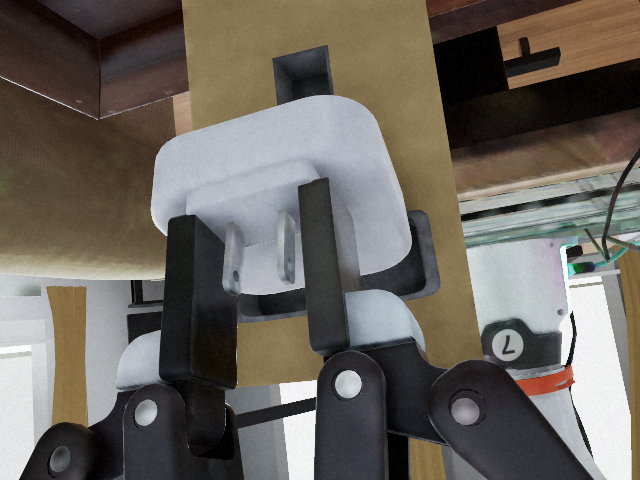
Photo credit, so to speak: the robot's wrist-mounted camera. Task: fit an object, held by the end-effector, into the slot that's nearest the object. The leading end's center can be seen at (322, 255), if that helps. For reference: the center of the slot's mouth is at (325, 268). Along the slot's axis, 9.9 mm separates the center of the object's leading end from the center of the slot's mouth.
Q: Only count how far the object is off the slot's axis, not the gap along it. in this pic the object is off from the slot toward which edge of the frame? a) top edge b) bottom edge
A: a

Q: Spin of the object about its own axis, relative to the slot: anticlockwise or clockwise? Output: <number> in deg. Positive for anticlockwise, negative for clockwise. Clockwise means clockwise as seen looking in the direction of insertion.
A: 2

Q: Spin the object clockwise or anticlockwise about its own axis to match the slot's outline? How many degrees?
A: 2° clockwise

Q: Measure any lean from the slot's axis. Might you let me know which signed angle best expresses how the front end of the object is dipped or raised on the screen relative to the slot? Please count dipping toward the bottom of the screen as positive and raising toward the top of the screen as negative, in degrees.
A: +19°

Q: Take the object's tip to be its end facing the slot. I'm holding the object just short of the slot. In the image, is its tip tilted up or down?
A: Down

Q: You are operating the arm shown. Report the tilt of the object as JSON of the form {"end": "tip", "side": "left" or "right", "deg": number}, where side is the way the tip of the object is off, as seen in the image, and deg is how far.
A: {"end": "tip", "side": "right", "deg": 5}

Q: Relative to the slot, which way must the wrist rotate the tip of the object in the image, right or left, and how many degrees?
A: Left, 5 degrees

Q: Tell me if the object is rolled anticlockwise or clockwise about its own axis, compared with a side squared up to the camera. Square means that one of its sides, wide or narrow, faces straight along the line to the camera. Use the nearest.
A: Clockwise

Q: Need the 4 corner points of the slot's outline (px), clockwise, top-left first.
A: (233, 245), (415, 215), (427, 295), (240, 318)

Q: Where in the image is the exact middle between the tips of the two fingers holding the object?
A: (265, 215)

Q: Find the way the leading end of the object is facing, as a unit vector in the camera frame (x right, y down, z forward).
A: [0.32, 0.43, 0.84]

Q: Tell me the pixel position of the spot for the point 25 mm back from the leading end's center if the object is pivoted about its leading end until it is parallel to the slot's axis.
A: (299, 247)

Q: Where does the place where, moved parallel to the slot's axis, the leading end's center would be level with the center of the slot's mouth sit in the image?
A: (329, 258)
